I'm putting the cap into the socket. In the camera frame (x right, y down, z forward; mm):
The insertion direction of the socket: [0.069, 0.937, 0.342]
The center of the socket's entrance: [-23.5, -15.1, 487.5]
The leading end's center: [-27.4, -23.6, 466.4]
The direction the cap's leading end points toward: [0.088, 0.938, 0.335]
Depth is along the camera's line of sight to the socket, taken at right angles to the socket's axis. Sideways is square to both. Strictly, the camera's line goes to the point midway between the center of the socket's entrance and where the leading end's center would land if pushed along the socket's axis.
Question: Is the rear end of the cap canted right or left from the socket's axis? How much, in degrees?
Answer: 1 degree left
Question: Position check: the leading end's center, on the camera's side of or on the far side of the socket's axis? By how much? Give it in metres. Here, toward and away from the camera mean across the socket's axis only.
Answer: 0.017 m to the camera's side
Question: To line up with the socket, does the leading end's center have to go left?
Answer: No
